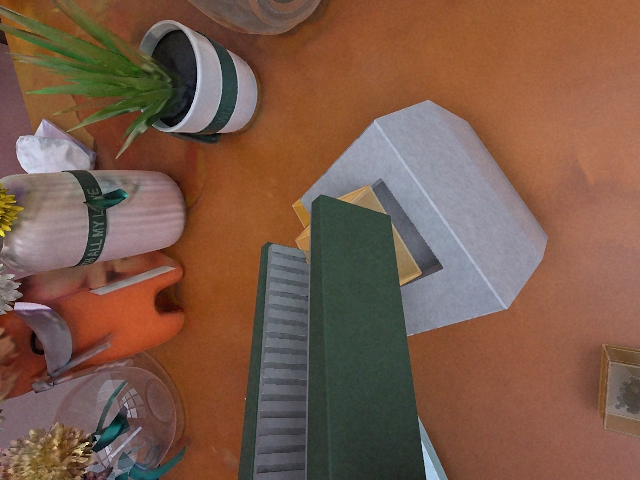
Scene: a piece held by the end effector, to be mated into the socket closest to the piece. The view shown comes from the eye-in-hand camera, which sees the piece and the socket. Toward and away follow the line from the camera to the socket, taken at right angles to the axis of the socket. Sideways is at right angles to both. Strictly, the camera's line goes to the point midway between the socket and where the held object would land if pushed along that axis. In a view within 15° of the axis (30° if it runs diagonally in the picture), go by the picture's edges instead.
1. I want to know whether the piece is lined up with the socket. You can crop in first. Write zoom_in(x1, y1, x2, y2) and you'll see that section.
zoom_in(280, 100, 510, 330)
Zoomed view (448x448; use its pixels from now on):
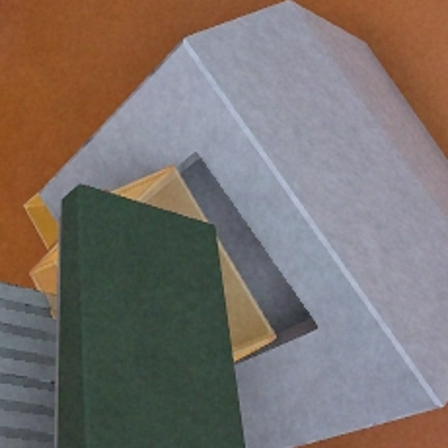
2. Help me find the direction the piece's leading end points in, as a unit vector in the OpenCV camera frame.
[0.75, -0.27, 0.60]
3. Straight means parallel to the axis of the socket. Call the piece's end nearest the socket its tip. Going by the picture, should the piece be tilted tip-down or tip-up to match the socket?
tip-up
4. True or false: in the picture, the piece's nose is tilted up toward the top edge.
False
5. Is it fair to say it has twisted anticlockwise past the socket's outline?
Yes
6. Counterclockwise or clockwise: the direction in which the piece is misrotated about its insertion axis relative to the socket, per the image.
counterclockwise
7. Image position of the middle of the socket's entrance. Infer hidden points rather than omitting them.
[195, 276]
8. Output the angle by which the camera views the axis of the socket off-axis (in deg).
45
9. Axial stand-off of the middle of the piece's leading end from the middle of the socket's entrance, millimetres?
3.5 mm
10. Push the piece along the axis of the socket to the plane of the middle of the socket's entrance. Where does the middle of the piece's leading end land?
[184, 278]
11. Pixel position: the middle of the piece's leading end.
[172, 287]
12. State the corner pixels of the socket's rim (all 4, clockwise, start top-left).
[95, 235], [196, 150], [319, 328], [195, 382]
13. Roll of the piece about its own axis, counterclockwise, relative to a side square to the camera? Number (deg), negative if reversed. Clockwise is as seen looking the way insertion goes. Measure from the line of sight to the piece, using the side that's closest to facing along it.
9
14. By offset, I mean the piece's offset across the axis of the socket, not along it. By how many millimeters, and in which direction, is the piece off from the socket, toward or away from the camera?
2.5 mm away from the camera
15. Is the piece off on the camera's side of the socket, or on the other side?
the other side
